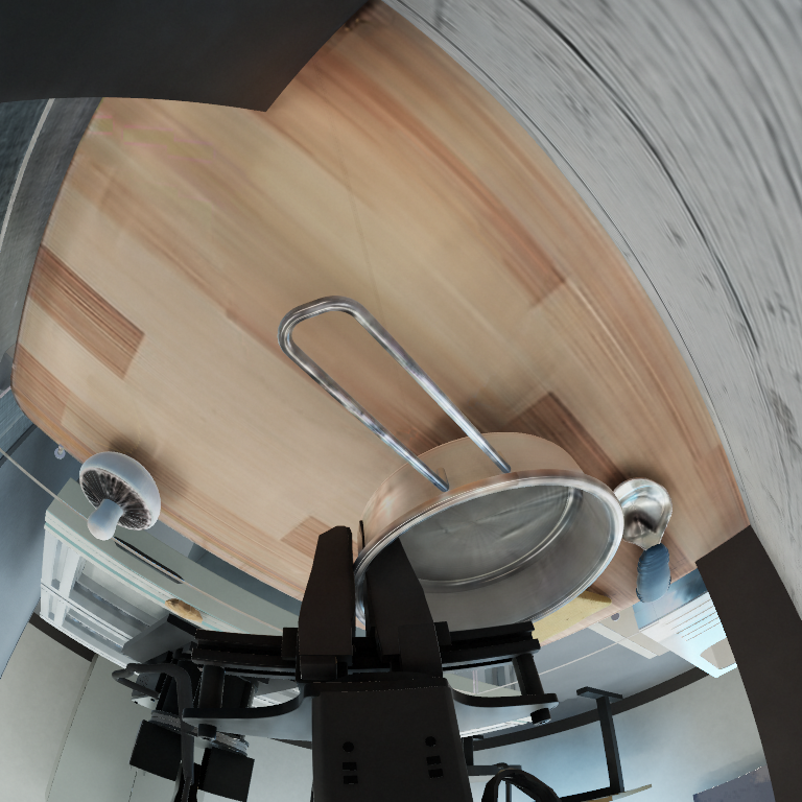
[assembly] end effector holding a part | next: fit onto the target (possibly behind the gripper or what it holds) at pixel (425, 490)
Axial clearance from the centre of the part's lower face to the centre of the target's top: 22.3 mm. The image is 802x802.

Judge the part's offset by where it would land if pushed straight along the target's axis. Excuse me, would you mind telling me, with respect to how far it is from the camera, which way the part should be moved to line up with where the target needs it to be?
Farther from the camera
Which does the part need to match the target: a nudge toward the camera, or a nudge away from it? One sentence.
It needs a nudge away from the camera.
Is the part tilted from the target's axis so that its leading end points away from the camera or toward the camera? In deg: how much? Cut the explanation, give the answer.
0.2° away
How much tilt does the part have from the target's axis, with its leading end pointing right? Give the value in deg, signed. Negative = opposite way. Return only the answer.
-10.3
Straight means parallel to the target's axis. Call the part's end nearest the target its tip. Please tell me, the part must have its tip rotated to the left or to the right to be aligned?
To the right.
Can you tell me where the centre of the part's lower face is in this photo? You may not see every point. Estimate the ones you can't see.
(473, 520)
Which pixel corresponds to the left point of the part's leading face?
(361, 541)
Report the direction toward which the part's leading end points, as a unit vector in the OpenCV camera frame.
[-0.14, -0.53, 0.84]
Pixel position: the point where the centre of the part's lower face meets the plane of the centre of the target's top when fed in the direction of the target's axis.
(468, 480)
